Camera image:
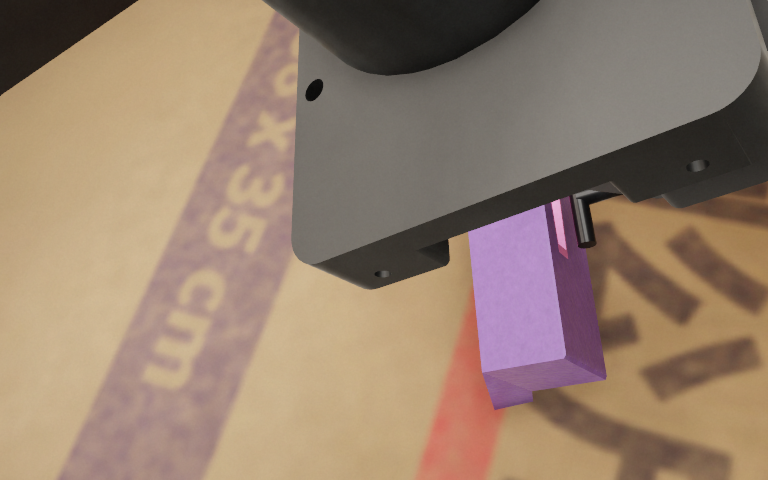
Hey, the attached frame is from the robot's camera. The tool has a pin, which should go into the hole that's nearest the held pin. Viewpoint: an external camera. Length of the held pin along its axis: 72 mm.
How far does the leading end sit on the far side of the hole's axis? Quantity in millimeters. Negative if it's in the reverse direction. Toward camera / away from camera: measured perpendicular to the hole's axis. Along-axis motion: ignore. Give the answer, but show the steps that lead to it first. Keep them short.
Leading end at (569, 198), hole at (554, 195)
Gap along the axis ≈ 3.2 mm
Pushed straight in, it lands at (557, 201)
Its miss has a component of 1.3 px away from the camera
Scale that way ≈ 1.01 px/mm
Offset = 1.3 / 1.01 = 1.3 mm
So: +1.3

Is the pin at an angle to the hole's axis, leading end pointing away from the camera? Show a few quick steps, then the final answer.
If it were straight, the pin would be seen about 76° from end-on
It's seen about 78° from end-on
Its tail end leans 78 - 76 = 2° away from the camera, so its leading end points towards the camera
So: No

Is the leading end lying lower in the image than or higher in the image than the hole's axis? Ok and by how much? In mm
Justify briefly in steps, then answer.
Leading end at (569, 198), hole at (554, 195)
Gap along the axis ≈ 3.2 mm
Pushed straight in, it lands at (557, 201)
Its miss has a component of 6.6 px down in the image
Scale that way ≈ 3.76 px/mm
Offset = 6.6 / 3.76 = 1.8 mm
So: Lower, 1.8 mm

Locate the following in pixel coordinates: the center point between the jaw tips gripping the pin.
(681, 172)

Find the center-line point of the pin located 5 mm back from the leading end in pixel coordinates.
(587, 193)

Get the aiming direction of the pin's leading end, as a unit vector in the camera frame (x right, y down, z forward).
[-0.86, 0.25, 0.45]

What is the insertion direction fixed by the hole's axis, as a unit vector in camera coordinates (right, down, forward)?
[-0.84, 0.25, 0.48]

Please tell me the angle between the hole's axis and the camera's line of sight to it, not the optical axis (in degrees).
75°
